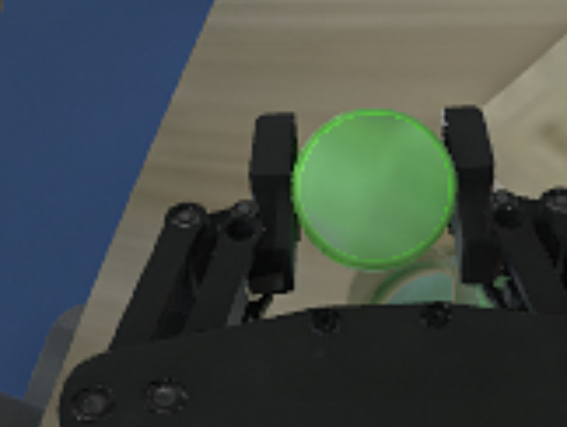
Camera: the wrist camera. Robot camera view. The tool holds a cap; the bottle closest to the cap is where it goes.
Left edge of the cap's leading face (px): [296, 203]
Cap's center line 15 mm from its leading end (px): [372, 186]
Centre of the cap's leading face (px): [372, 196]
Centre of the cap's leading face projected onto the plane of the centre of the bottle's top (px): [402, 231]
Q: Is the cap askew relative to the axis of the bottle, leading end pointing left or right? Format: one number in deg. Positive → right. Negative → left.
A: -20
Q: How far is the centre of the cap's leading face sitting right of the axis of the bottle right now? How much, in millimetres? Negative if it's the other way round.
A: 0.2
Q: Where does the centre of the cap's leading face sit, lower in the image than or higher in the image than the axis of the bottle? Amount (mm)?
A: Higher, 14.6 mm
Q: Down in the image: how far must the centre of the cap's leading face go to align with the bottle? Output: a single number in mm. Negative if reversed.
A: 14.6
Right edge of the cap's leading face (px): [448, 186]
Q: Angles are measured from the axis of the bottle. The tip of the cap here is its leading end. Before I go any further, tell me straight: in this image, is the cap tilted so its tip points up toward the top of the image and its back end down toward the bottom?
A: Yes
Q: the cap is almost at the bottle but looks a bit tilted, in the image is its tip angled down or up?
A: its tip is angled up.
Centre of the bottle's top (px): [401, 294]
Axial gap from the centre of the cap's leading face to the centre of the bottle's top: 17.4 mm
